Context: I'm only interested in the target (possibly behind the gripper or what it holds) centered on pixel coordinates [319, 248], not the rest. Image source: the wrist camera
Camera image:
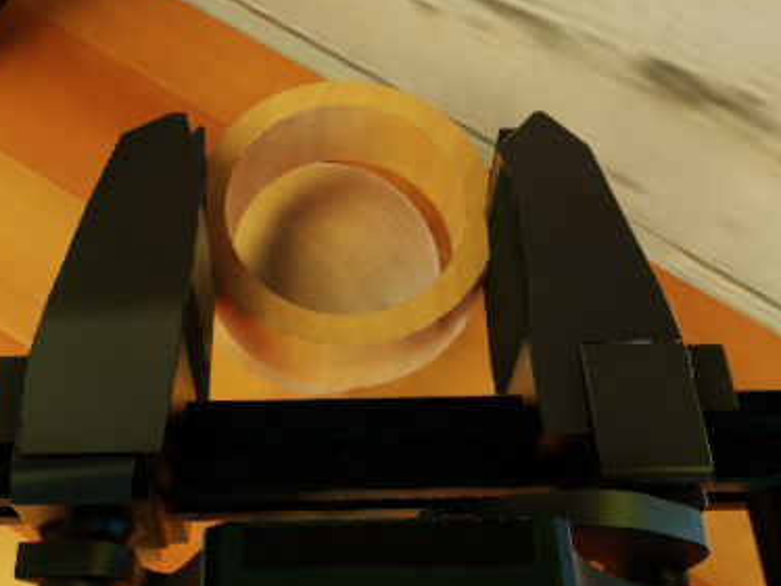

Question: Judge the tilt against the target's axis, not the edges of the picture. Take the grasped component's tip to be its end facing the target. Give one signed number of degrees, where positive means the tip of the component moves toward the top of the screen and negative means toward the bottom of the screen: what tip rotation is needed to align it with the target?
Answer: 13

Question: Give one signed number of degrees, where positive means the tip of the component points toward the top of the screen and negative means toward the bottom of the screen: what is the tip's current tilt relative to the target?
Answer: -13

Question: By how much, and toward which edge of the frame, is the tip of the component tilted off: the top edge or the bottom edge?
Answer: 13° toward the bottom edge

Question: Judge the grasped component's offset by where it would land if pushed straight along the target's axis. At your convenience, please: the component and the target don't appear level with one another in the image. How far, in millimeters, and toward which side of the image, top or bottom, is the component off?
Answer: Toward the bottom, 4.6 mm

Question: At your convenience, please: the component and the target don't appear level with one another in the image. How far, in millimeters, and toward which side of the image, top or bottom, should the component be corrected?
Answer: Toward the top, 4.6 mm

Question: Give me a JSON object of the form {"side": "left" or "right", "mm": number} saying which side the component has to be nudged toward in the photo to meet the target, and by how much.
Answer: {"side": "left", "mm": 3.0}

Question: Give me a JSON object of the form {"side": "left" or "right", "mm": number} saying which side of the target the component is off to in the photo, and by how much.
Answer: {"side": "right", "mm": 3.0}
